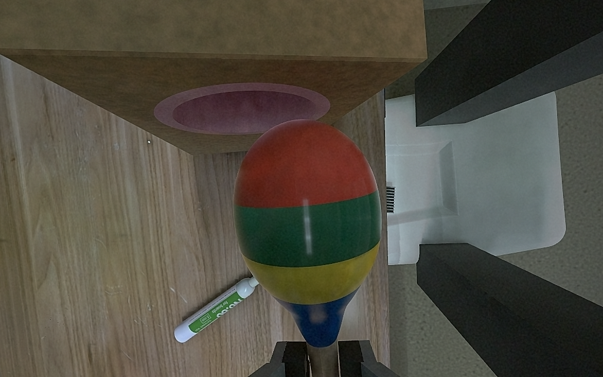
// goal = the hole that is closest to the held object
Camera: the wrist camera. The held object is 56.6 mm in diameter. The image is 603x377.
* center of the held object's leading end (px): (296, 120)
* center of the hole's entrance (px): (249, 117)
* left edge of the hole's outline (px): (178, 123)
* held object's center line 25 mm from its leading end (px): (303, 185)
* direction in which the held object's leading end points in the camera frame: [-0.12, -0.98, -0.16]
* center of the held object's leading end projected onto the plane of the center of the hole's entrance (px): (293, 99)
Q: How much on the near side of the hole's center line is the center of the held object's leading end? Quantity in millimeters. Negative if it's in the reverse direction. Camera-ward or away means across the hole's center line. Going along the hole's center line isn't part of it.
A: 19.4
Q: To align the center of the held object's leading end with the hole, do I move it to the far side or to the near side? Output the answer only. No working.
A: far side
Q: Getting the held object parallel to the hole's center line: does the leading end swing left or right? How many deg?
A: 1.2° right
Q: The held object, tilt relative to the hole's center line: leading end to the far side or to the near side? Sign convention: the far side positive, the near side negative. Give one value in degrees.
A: -6.1
